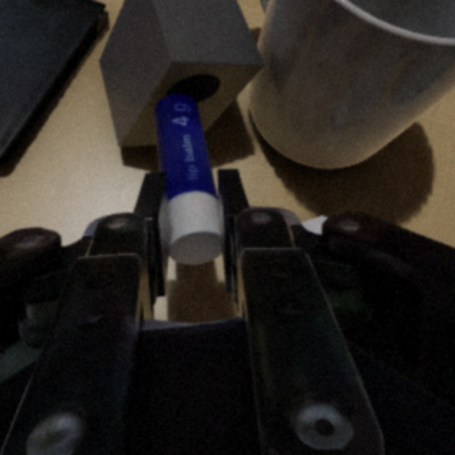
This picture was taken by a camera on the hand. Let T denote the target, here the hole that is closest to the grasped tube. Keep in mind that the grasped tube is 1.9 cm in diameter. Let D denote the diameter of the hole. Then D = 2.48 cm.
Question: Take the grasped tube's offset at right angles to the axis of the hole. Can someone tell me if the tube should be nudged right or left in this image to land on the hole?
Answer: It should be nudged right.
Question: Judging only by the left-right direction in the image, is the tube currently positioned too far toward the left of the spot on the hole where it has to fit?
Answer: Yes
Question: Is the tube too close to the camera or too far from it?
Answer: Too close
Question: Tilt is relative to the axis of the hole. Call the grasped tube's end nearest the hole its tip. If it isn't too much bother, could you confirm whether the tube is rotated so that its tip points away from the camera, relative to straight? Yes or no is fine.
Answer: Yes
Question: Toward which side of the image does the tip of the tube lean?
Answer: Right
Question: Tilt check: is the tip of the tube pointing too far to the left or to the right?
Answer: right
